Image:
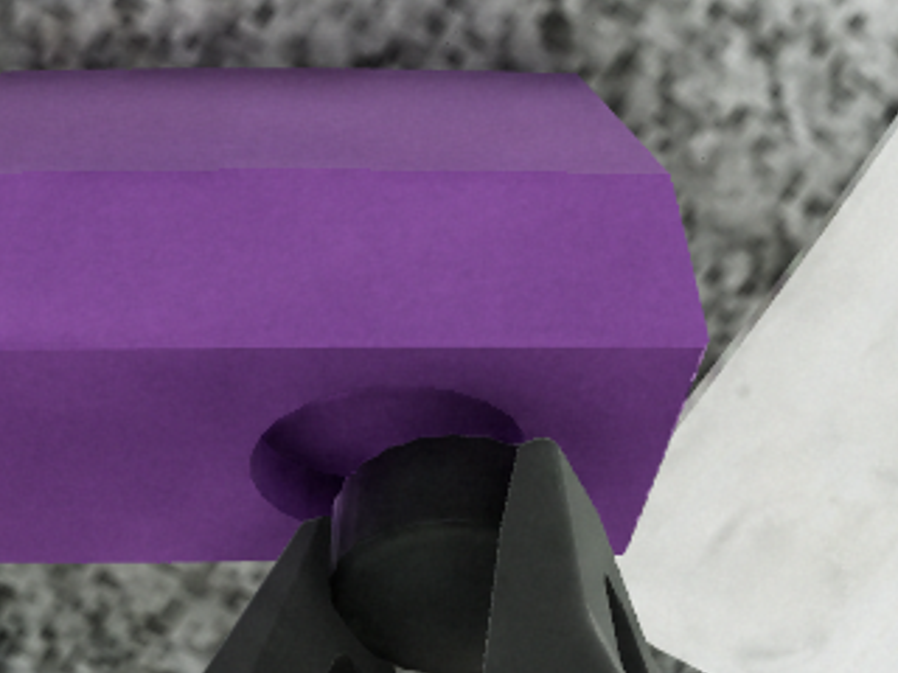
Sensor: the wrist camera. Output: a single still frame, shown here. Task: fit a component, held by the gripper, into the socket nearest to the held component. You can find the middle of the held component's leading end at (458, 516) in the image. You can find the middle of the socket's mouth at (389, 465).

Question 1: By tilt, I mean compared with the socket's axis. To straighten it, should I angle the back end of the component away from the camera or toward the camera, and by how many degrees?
Away from the camera, 12 degrees

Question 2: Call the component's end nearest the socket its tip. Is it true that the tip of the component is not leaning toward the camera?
Yes

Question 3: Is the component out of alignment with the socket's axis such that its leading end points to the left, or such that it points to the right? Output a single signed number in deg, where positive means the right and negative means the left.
5

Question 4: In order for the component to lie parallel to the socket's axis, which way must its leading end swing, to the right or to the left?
Left

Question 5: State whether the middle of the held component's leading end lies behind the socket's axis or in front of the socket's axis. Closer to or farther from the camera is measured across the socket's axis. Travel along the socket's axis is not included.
In front

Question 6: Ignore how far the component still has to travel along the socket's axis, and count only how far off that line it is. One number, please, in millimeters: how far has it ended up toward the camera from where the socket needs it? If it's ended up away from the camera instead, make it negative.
+1.4 mm

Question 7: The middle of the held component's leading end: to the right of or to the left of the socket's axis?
Right

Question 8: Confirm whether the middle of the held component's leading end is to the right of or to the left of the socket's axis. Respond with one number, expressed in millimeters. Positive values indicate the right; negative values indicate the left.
7.1

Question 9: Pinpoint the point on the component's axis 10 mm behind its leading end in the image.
(457, 586)

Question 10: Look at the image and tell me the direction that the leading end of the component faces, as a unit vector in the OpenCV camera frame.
[0.04, -0.69, 0.72]

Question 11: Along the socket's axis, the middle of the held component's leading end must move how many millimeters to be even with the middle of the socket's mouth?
8.2 mm

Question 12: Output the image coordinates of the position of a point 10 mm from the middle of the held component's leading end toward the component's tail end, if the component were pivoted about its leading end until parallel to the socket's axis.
(466, 597)

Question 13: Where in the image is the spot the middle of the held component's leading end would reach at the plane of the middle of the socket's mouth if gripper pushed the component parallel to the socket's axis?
(452, 453)
